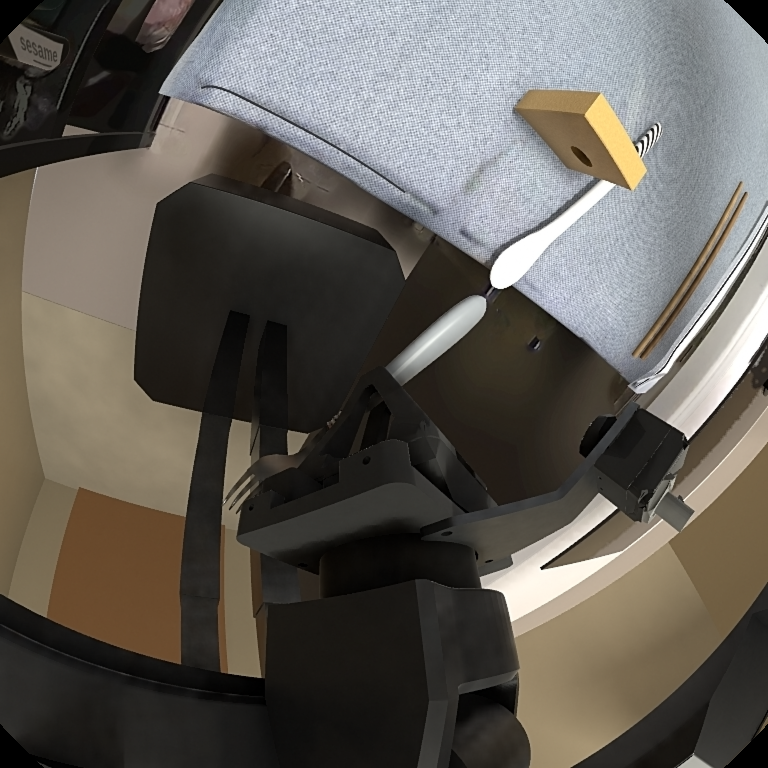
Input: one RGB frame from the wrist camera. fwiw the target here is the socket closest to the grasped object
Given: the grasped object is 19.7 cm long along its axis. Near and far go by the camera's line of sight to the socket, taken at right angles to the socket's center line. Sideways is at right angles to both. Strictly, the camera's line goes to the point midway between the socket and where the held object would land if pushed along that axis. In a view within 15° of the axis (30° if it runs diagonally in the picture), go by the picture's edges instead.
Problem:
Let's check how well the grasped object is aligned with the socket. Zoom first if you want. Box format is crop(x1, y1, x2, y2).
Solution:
crop(360, 110, 680, 430)
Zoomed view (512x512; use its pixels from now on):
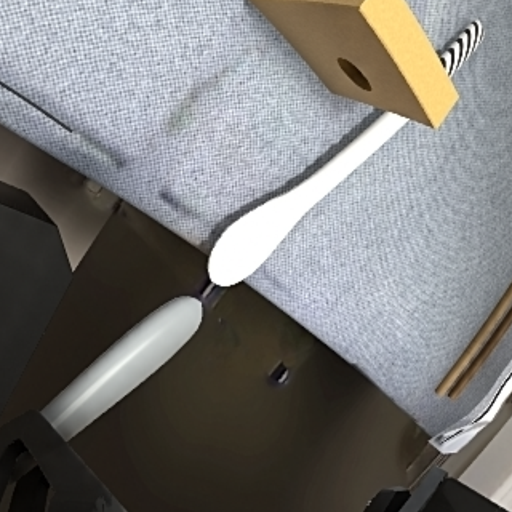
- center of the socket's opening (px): [354, 74]
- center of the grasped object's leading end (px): [200, 302]
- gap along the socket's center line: 100.1 mm
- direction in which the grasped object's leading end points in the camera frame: [0.76, -0.65, -0.06]
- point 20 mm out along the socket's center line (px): [324, 115]
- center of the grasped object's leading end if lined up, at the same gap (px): [189, 294]
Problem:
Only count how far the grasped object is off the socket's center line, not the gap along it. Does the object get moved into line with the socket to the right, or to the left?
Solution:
left
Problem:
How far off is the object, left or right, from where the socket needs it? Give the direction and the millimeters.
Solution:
4.6 mm right
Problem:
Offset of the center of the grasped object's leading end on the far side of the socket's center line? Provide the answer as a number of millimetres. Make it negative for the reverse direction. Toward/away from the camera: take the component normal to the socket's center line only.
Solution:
1.9
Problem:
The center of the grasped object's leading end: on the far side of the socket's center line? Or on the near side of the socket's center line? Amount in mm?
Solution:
far side, 1.9 mm
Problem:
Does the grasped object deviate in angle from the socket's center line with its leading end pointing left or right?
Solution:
right
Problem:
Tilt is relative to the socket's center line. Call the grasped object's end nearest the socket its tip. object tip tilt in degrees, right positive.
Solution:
11.3
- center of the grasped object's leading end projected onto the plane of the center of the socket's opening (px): [364, 84]
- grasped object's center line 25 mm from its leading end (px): [147, 347]
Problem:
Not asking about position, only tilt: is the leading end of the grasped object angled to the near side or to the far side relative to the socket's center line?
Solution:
far side
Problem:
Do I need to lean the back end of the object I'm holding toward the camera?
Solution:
No.
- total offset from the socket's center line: 5.0 mm
